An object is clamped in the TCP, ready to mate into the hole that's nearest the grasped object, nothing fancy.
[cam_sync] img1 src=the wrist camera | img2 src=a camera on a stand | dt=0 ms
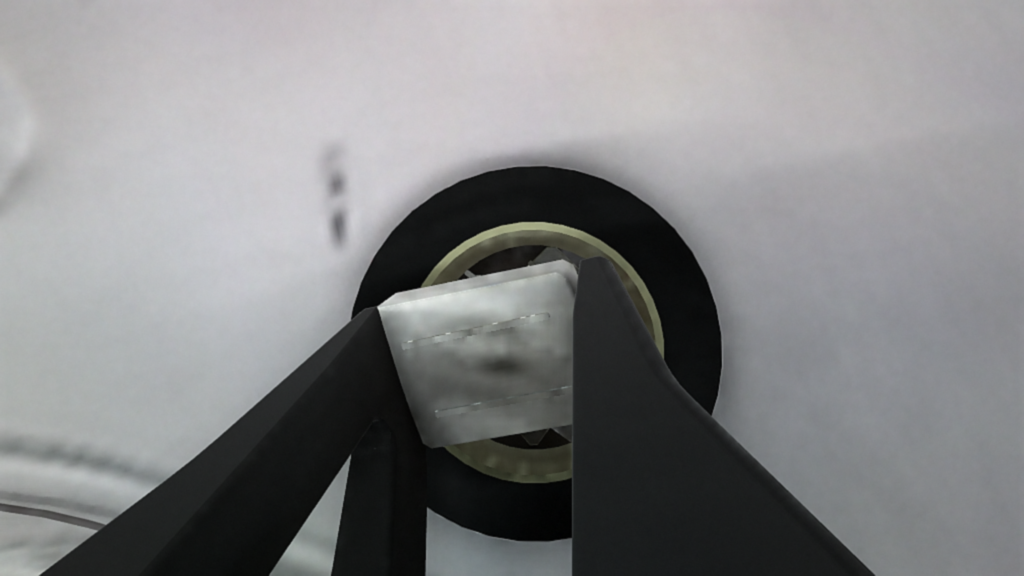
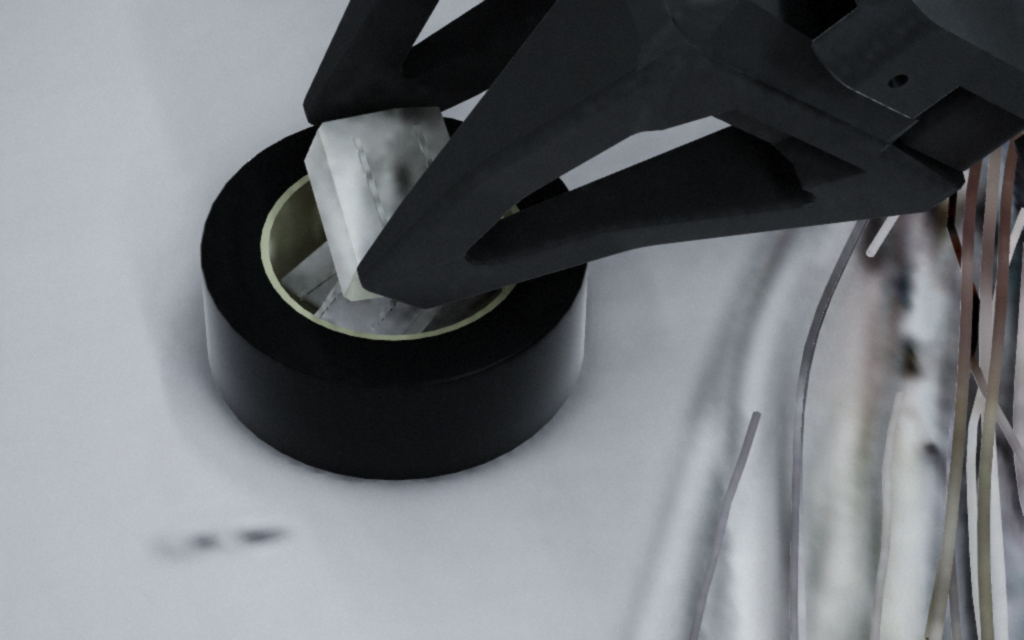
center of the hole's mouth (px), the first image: (532,351)
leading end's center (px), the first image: (508,341)
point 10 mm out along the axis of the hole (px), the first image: (532,354)
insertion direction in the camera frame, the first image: [0.04, 0.05, 1.00]
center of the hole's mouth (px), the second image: (394,242)
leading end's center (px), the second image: (383,217)
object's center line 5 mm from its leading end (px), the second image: (393,196)
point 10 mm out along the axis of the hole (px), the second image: (393,193)
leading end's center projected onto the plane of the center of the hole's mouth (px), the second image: (384,259)
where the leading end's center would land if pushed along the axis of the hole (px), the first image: (510,339)

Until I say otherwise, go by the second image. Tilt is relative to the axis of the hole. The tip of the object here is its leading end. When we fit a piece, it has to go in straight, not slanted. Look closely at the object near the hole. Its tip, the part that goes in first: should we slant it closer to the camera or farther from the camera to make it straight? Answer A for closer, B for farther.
A

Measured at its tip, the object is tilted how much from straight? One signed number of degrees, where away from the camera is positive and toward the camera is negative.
+7°

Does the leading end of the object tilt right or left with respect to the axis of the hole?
left

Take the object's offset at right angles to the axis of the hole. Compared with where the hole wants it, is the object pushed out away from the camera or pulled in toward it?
Pulled in

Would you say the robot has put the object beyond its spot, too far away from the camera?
No

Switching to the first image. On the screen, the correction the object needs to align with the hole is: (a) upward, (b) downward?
(b) downward

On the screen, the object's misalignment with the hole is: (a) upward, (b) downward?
(a) upward
